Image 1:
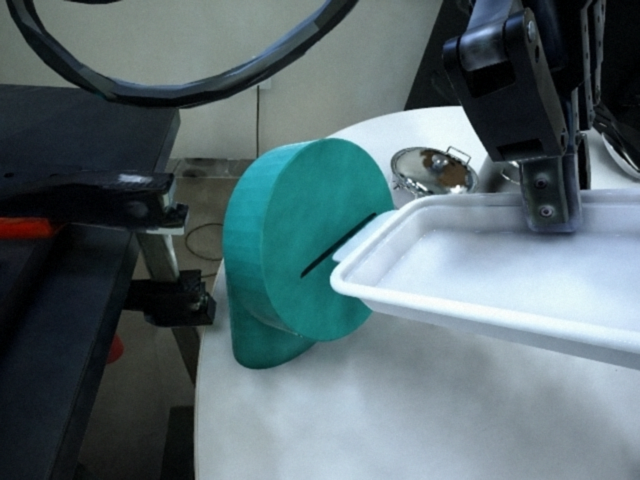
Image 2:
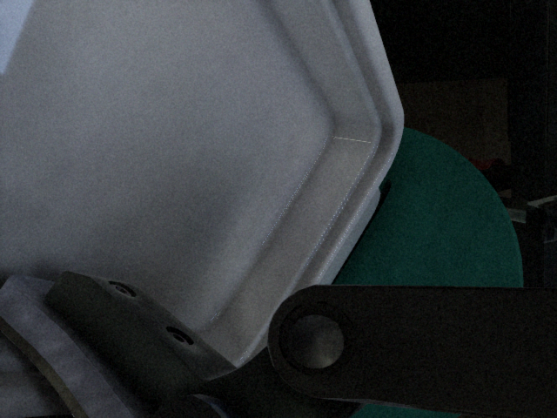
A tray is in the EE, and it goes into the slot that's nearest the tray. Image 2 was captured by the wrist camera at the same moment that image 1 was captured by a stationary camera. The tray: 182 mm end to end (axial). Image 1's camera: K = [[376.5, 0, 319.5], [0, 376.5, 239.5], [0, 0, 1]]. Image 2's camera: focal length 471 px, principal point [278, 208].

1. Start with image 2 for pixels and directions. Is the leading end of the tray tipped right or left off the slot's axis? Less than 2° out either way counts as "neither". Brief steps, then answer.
Leading end at [338, 269]
50 mm back along its center line: [282, 228]
If it were straight, that would be at [281, 226]
The difference has a component of 0.9 px right
At about 3.74 px/mm, that's 0.9 / 3.74 = 0.2 mm
Its back end leans asin(0.2 / 50) = 0° that way
Answer: neither
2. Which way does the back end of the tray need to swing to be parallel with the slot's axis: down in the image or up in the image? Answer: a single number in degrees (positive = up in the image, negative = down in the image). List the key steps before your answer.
Leading end at [338, 269]
50 mm back along its center line: [282, 228]
If it were straight, that would be at [281, 226]
The difference has a component of 2.1 px down in the image
At about 3.81 px/mm, that's 2.1 / 3.81 = 0.6 mm
Its back end leans asin(0.6 / 50) = 1° that way, so its leading end points up in the image
Answer: 1
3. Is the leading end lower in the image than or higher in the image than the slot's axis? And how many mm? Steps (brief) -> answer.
Leading end at [338, 269], slot at [338, 268]
Gap along the axis ≈ 12.5 mm
Pushed straight in, it lands at [347, 276]
Its miss has a component of 9.0 px down in the image
Scale that way ≈ 2.69 px/mm
Offset = 9.0 / 2.69 = 3.3 mm
Answer: lower, 3.3 mm
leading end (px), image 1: [356, 234]
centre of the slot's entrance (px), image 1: [341, 241]
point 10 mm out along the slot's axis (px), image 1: [354, 242]
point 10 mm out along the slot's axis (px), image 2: [330, 262]
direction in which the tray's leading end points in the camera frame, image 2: [0.39, 0.32, 0.87]
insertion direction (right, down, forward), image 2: [0.39, 0.33, 0.86]
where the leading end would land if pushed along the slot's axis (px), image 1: [340, 233]
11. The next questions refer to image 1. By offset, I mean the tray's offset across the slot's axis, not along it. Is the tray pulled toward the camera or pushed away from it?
pulled
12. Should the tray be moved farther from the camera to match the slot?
Yes
